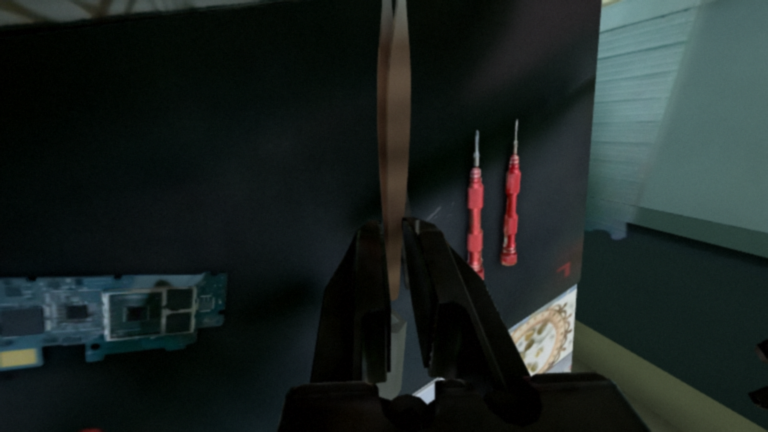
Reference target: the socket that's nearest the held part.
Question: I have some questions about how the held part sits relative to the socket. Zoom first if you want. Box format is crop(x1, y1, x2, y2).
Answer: crop(320, 230, 440, 350)
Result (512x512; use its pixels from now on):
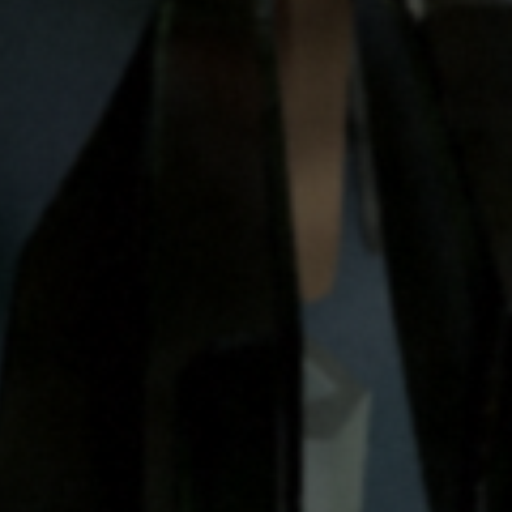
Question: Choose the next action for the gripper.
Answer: Tilt the held part's back end 3° to the right and 12° away from the viewer, pivoting on its leading end. Shift the held part 2.5 mm to the left and 2.8 mm toward the viewer. Then slide it straight in.
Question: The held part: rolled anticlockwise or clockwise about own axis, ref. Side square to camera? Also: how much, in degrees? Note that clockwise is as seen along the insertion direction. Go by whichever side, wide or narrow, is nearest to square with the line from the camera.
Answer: anticlockwise, 34°
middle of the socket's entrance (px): (283, 388)
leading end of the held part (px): (312, 291)
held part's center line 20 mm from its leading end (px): (312, 145)
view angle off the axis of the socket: 53°
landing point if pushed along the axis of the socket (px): (307, 374)
